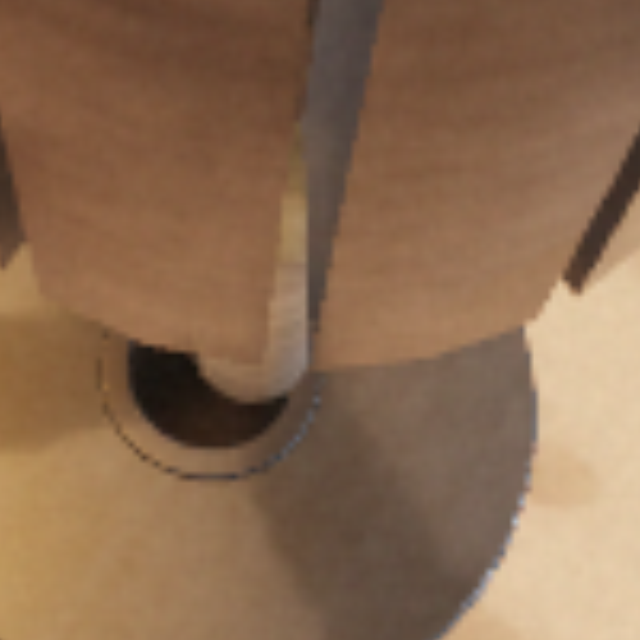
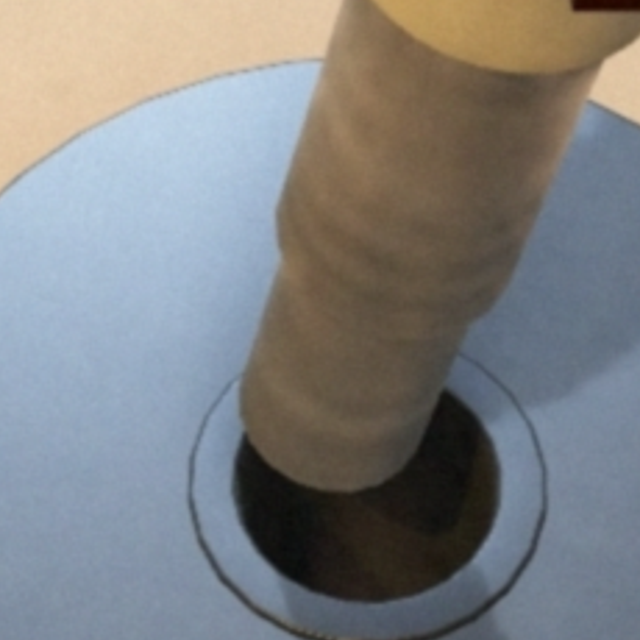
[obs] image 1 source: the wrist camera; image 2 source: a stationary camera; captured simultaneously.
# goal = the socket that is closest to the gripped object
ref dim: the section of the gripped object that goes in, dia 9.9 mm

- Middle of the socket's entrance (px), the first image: [210, 367]
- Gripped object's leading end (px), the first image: [251, 343]
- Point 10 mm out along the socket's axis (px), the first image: [216, 311]
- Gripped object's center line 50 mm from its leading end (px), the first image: [273, 120]
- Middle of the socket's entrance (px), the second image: [366, 482]
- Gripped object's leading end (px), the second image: [327, 415]
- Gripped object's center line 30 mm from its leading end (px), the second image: [440, 113]
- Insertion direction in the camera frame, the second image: [0.10, 0.58, 0.81]
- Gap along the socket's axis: 2 mm
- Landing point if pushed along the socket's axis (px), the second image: [328, 430]
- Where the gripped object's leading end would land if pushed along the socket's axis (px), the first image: [250, 352]
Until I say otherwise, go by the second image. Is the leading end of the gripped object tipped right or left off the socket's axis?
Left
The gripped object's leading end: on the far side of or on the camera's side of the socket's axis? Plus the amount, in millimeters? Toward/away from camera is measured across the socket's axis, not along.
Far side, 3 mm
